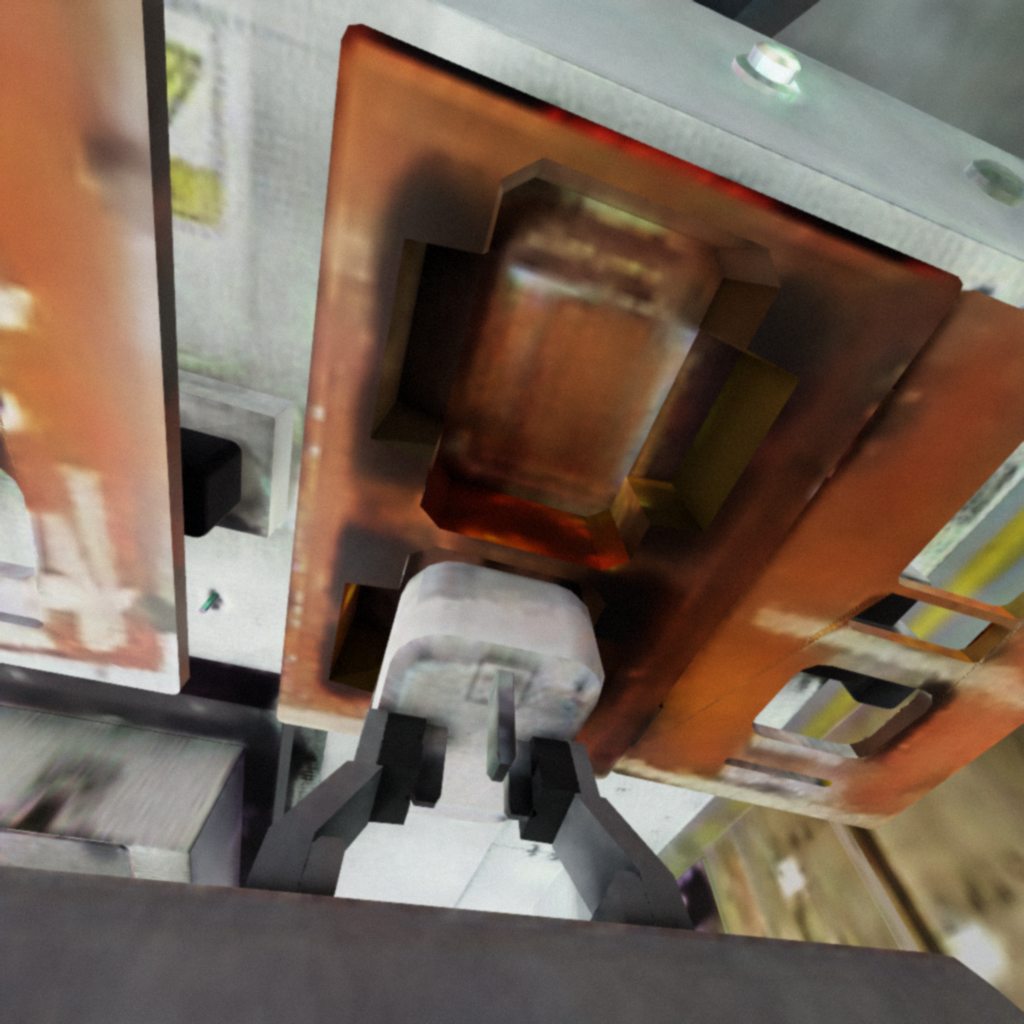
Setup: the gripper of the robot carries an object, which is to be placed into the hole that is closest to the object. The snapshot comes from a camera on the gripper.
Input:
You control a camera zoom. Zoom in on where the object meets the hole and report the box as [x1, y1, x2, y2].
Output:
[270, 470, 780, 980]
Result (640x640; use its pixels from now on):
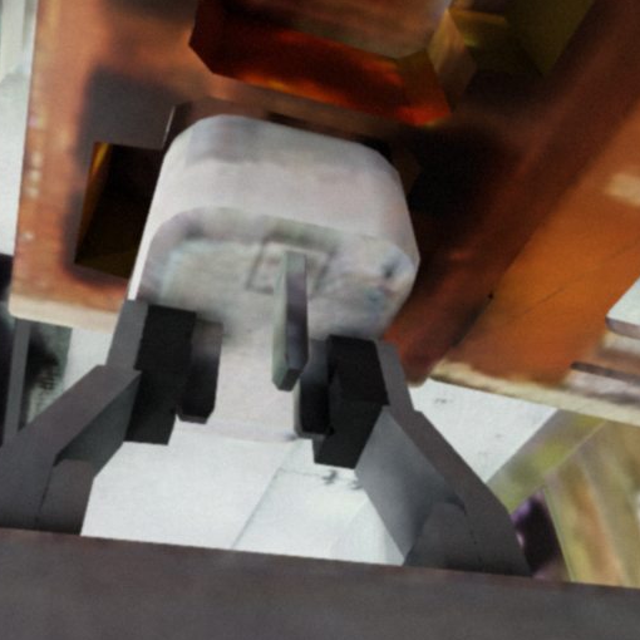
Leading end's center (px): (257, 238)
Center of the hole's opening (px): (258, 244)
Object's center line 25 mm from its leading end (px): (252, 326)
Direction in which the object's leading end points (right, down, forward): [-0.02, -0.50, 0.86]
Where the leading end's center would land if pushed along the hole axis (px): (258, 235)
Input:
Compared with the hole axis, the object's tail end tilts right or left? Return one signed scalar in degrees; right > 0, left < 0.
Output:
1.0
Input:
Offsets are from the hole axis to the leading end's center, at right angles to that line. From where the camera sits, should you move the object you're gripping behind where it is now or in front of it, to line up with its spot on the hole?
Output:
Behind
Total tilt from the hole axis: 1.0°
